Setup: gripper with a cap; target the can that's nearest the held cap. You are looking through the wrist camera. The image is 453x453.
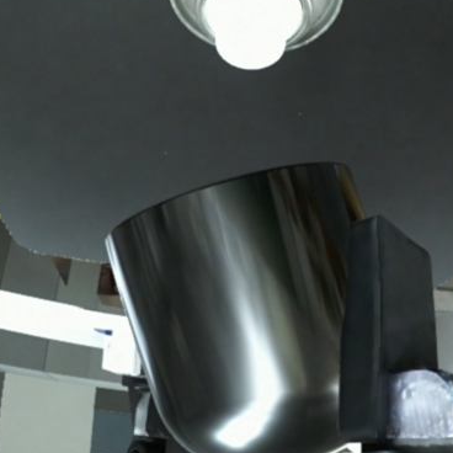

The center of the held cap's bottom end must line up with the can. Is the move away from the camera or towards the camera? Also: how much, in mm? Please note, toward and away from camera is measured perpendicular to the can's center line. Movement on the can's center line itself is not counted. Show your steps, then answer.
Leading end at (229, 209), can at (249, 47)
Gap along the axis ≈ 45.2 mm
Pushed straight on, it lands at (244, 56)
Its miss has a component of 9.4 px away from the camera
Scale that way ≈ 2.75 px/mm
Offset = 9.4 / 2.75 = 3.4 mm
Answer: 3.4 mm towards
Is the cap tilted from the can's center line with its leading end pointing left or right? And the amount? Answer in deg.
21 degrees left
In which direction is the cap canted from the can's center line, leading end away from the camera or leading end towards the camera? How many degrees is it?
16 degrees towards
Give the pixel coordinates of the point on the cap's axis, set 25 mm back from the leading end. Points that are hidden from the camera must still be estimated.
(264, 325)
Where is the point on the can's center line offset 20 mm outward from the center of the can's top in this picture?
(244, 106)
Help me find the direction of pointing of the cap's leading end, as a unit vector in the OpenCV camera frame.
[-0.29, -0.95, 0.10]
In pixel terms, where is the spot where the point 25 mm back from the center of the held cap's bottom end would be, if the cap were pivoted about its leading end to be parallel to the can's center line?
(220, 326)
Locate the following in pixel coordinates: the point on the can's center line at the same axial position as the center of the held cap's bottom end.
(236, 202)
